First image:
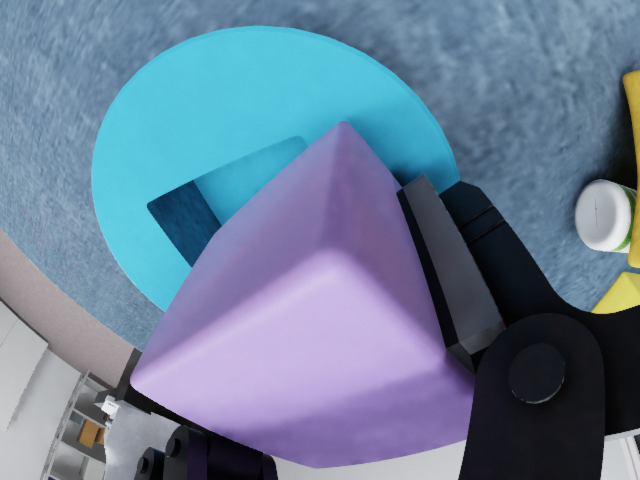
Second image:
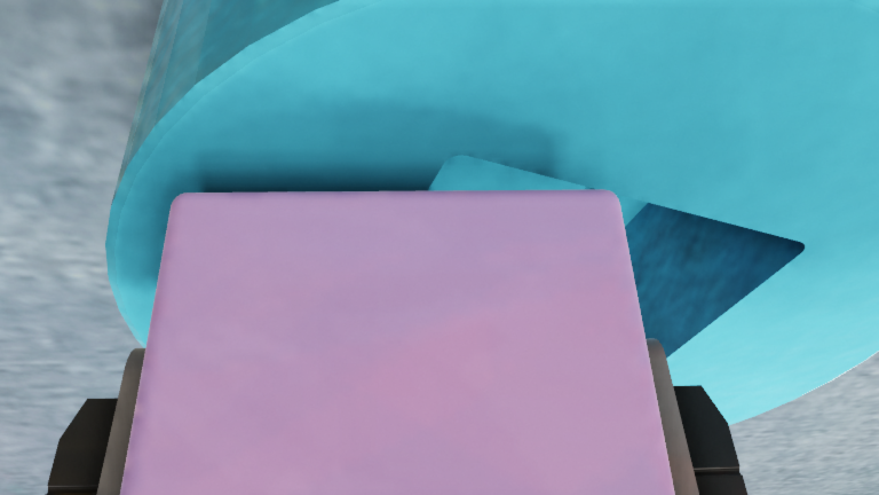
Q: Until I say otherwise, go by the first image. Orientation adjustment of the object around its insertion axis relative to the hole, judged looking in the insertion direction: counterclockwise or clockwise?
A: clockwise
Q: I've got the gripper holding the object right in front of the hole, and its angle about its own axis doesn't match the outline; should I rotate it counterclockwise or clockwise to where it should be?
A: Rotate it 21° clockwise.
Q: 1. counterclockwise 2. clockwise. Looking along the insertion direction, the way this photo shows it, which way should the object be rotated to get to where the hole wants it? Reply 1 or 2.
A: 2
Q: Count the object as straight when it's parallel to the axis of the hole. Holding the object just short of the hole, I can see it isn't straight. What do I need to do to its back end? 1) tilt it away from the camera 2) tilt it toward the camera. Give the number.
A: 1
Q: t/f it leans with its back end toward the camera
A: true
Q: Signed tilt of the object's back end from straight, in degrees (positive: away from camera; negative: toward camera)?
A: -3°
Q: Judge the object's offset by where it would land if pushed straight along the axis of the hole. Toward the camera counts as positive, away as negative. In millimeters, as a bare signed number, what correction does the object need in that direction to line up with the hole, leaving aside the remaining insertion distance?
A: -10
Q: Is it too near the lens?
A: Yes
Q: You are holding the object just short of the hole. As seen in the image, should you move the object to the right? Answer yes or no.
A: No
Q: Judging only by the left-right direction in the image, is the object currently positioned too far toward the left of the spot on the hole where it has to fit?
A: No
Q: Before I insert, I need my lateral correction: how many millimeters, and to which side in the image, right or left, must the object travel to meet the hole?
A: 23 mm, left
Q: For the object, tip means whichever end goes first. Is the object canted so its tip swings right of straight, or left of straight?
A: Right
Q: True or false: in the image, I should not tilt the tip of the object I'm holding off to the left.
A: False
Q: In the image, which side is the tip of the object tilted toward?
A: Right
